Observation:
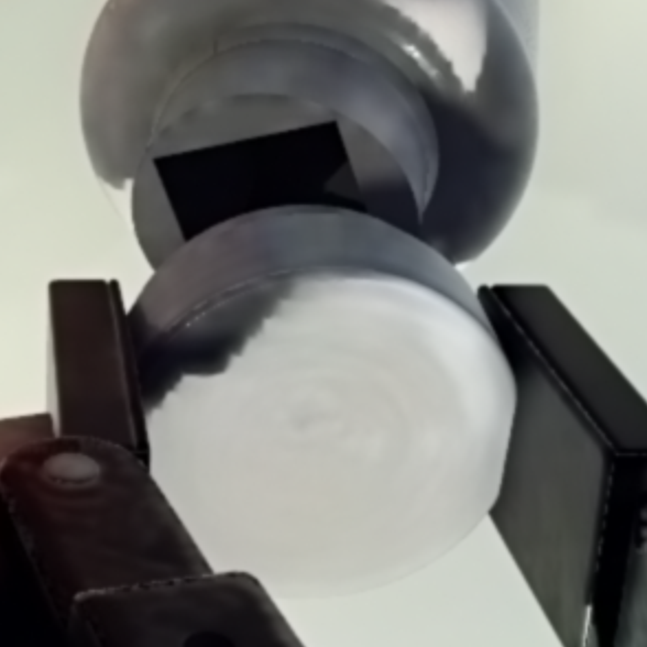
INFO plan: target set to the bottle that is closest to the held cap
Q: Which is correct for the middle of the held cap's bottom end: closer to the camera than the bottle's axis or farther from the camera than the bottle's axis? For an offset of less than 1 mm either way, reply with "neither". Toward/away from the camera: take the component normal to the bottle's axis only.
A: Farther
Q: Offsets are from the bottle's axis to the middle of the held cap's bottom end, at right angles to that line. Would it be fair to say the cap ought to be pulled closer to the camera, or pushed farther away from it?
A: pulled
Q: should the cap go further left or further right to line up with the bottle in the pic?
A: further left
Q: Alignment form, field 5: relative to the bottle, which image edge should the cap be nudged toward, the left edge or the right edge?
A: Left edge
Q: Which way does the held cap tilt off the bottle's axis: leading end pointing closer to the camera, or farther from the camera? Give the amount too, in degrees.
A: 7 deg farther
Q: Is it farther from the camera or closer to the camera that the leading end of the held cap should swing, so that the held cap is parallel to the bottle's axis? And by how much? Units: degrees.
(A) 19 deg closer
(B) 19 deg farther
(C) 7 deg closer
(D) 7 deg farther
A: C
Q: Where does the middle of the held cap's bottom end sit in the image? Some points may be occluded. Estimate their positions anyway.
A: (292, 355)
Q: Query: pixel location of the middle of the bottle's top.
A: (271, 220)
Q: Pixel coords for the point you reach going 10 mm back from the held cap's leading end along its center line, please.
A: (307, 410)
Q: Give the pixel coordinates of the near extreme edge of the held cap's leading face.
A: (326, 205)
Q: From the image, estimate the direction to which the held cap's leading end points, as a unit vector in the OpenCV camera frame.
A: [0.01, -0.44, 0.90]
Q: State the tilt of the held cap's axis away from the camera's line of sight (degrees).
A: 35
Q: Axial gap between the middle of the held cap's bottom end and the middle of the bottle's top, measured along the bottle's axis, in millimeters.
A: 12.4 mm
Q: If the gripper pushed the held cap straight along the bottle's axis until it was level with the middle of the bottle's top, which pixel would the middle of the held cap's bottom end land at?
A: (307, 289)
